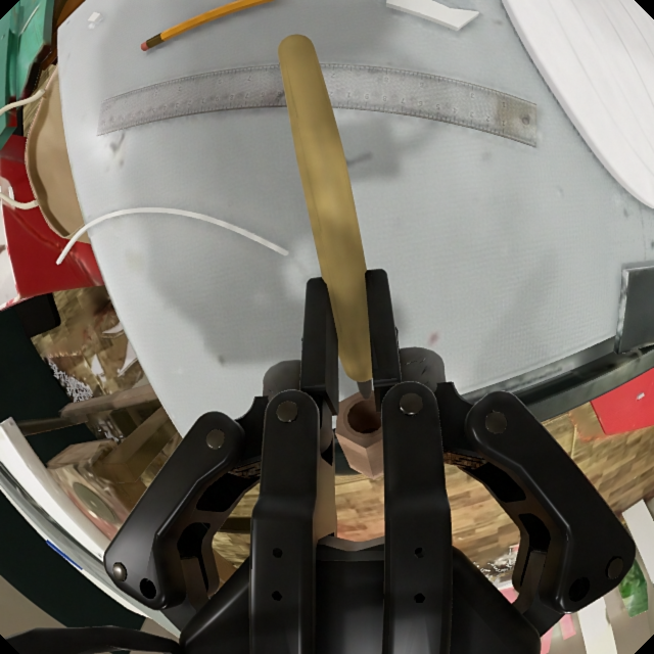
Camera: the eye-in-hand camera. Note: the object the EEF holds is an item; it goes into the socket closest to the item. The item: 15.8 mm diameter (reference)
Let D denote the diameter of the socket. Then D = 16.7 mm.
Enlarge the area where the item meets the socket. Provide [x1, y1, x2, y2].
[250, 290, 450, 490]
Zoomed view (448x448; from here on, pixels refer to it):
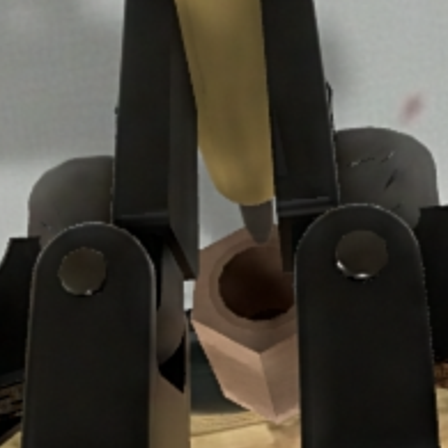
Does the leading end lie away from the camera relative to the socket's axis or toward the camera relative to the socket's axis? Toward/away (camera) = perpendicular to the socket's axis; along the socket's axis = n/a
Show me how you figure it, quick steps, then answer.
Leading end at [261, 236], socket at [260, 282]
Gap along the axis ≈ 3.6 mm
Pushed straight in, it lands at [263, 245]
Its miss has a component of 35.4 px away from the camera
Scale that way ≈ 4.37 px/mm
Offset = 35.4 / 4.37 = 8.1 mm
So: Away
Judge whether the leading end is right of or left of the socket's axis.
Right
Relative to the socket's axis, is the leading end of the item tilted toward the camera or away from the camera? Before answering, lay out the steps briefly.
Leading end at [261, 236]
50 mm back along its center line: [226, 41]
If it were straight, that would be at [227, 60]
The difference has a component of 19.0 px away from the camera
At about 4.8 px/mm, that's 19.0 / 4.8 = 4.0 mm
Its rear end leans asin(4.0 / 50) = 5° that way, so its leading end points toward the camera
So: Toward
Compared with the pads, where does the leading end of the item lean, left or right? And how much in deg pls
Right, 1°
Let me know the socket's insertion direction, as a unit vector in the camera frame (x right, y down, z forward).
[0.20, 0.68, 0.71]
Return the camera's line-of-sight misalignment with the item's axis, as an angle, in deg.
35°
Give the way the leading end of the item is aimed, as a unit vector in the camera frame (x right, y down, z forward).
[0.19, 0.73, 0.65]
